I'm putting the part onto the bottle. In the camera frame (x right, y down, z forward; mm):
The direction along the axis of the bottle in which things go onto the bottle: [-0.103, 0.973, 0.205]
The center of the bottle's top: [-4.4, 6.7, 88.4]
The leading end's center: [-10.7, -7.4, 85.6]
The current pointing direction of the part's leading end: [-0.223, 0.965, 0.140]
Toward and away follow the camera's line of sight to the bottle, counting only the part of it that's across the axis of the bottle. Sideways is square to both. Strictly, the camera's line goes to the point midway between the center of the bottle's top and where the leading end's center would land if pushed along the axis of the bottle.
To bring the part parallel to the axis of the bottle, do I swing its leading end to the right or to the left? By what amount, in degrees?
7° right
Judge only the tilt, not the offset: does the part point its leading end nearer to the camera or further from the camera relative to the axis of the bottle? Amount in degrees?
3° nearer
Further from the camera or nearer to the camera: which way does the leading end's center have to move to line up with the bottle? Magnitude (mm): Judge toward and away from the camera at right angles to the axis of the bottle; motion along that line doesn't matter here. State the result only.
0.7 mm nearer
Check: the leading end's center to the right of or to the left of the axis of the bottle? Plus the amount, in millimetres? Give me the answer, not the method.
7.8 mm left
